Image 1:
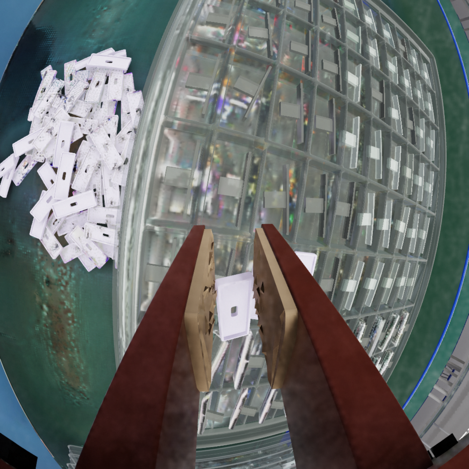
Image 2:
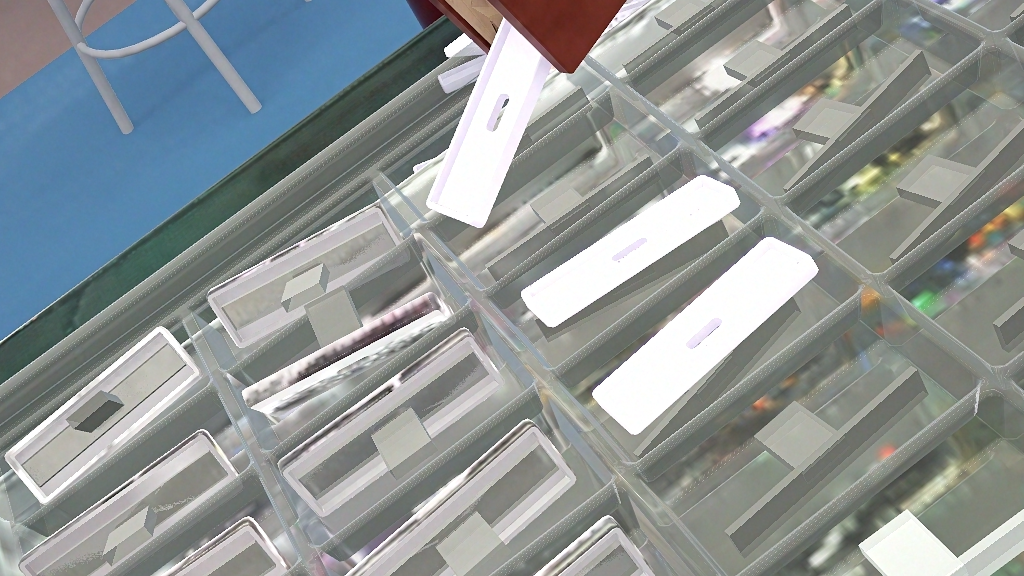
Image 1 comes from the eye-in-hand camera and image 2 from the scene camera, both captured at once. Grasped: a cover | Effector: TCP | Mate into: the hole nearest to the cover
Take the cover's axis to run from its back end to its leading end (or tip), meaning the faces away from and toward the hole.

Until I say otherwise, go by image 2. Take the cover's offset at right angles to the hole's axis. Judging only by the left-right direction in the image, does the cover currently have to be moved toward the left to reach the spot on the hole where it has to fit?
No
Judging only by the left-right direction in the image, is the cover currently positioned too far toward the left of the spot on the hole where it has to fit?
Yes
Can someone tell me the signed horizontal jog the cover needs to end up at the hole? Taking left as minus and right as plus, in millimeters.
+1.0 mm
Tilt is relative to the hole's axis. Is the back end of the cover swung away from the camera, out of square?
No
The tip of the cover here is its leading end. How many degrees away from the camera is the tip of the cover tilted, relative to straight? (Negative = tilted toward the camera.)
11°
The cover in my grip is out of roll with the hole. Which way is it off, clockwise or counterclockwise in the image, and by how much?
Counterclockwise, by 18°.
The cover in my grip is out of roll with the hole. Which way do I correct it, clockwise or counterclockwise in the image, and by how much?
Clockwise, by 18°.
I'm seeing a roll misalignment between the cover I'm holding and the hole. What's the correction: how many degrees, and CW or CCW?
18° CW
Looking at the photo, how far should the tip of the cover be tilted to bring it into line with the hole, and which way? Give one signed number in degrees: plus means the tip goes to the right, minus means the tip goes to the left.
-23°
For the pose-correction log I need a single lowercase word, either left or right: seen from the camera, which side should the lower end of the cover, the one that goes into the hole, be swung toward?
left
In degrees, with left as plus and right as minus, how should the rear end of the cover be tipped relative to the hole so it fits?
-23°
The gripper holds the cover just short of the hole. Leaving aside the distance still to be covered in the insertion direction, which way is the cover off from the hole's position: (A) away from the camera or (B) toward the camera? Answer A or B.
B
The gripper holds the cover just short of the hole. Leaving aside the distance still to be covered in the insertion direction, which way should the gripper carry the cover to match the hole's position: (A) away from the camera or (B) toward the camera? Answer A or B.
A
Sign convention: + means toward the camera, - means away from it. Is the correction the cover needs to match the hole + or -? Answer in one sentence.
The correction is -.
